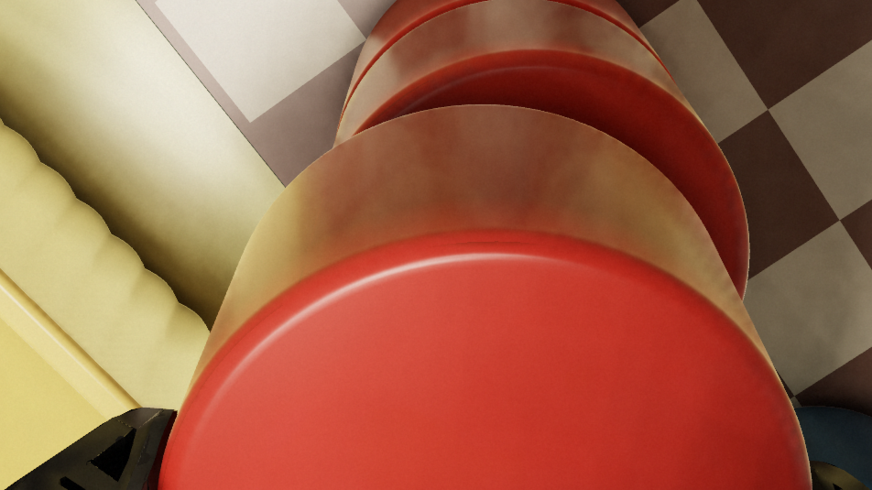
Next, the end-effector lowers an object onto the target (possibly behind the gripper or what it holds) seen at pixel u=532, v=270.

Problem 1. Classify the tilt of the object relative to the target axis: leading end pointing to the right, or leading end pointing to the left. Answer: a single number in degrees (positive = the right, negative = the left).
0.6
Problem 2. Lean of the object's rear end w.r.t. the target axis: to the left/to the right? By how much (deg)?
left, 0.6°
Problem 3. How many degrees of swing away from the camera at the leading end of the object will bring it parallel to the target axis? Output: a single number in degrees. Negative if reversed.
1.4
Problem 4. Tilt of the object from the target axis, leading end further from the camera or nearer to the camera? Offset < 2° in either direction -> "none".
none
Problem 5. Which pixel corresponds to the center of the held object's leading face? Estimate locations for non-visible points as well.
(481, 338)
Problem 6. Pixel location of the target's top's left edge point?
(309, 296)
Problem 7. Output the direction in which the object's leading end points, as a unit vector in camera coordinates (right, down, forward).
[-0.05, -0.33, 0.94]
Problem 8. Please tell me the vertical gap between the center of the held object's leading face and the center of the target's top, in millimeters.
17.8 mm
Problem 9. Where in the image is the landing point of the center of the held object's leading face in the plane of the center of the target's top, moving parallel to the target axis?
(477, 274)
